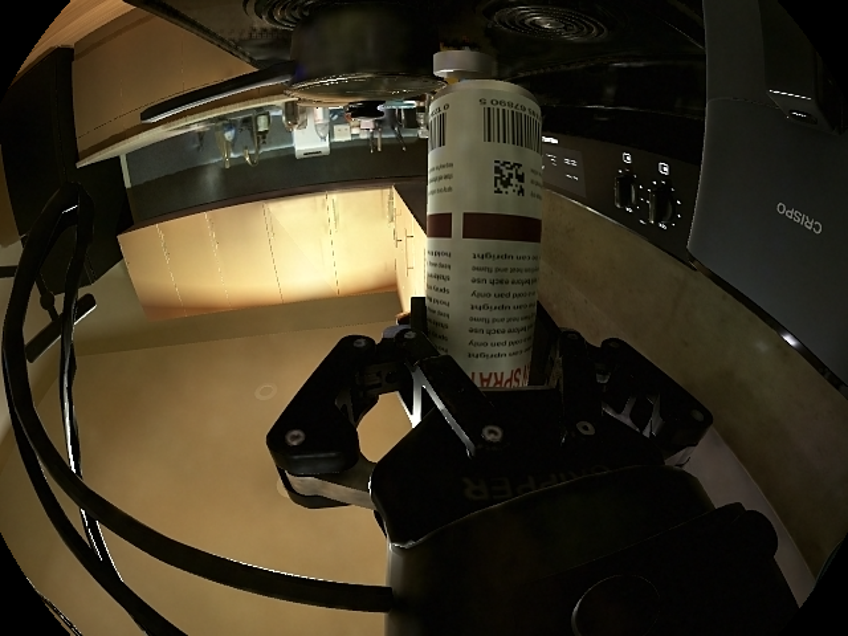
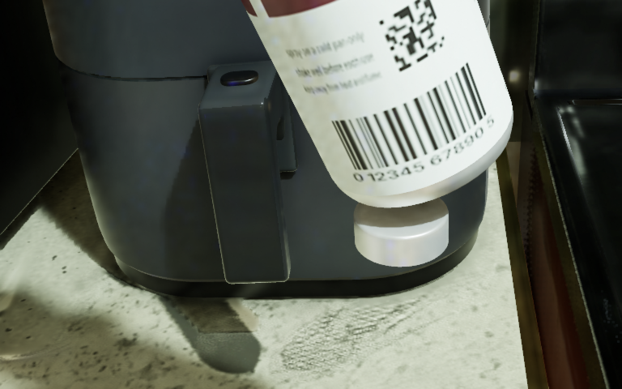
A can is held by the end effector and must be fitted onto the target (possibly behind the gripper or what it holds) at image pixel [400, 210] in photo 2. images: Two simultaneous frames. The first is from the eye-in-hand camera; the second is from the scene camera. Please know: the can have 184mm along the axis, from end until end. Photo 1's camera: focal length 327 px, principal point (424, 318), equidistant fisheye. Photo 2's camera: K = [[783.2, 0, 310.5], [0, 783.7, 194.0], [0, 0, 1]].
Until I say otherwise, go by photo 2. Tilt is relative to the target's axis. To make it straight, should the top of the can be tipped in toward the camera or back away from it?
It should be tipped 5 degrees back away from the camera.

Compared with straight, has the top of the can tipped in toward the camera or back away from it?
It has tipped 5 degrees in toward the camera.

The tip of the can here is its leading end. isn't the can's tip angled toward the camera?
no

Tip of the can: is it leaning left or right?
Right.

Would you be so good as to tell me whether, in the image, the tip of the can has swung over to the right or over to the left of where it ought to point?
It has swung 19° over to the right.

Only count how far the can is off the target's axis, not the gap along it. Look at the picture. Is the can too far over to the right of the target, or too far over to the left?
right

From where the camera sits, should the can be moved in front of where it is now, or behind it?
in front

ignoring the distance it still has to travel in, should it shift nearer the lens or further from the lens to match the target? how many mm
nearer the lens, 13.2 mm
